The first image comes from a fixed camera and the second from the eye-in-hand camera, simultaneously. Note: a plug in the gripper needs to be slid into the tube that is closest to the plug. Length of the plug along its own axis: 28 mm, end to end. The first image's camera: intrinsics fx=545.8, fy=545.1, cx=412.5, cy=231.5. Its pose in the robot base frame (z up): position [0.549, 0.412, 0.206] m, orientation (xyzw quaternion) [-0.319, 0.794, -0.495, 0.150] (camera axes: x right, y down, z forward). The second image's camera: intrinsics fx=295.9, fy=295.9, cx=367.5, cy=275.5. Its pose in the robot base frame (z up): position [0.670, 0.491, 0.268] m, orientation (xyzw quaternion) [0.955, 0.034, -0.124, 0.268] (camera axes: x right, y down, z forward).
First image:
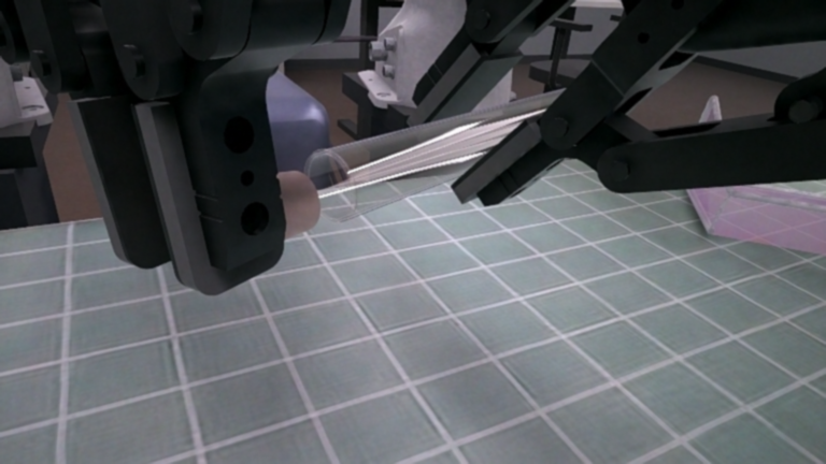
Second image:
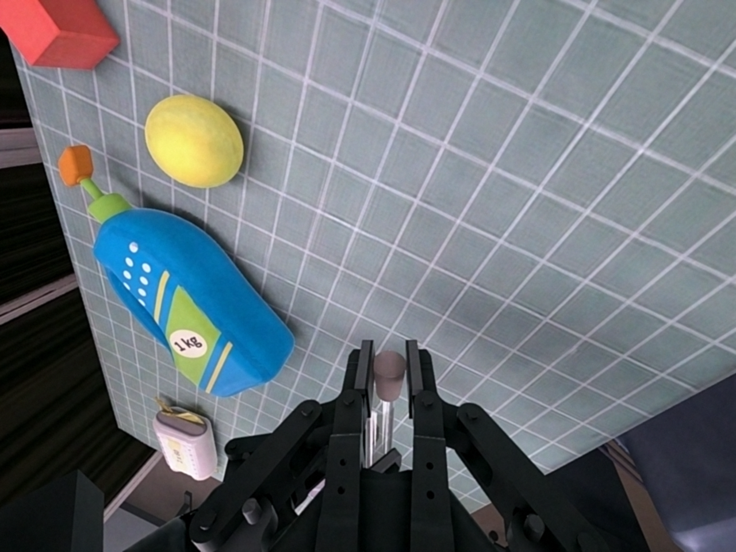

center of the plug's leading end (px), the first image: (302, 200)
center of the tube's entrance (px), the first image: (327, 187)
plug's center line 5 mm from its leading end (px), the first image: (285, 204)
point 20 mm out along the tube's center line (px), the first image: (261, 209)
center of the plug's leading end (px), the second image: (388, 391)
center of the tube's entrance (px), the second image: (380, 399)
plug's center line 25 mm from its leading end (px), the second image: (389, 365)
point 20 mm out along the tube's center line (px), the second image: (380, 378)
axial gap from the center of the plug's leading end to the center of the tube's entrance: 5 mm
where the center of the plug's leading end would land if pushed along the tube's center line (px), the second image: (387, 396)
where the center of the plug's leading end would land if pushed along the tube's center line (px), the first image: (317, 195)

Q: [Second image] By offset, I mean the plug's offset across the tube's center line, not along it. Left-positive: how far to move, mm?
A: 5 mm

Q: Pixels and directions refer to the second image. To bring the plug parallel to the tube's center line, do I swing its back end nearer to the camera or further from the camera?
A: further

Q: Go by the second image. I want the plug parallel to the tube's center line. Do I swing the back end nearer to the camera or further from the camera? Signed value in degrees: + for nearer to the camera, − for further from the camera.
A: -3

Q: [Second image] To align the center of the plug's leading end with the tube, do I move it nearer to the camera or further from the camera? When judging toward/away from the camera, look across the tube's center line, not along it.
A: nearer

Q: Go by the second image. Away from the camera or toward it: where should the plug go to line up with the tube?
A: Toward it
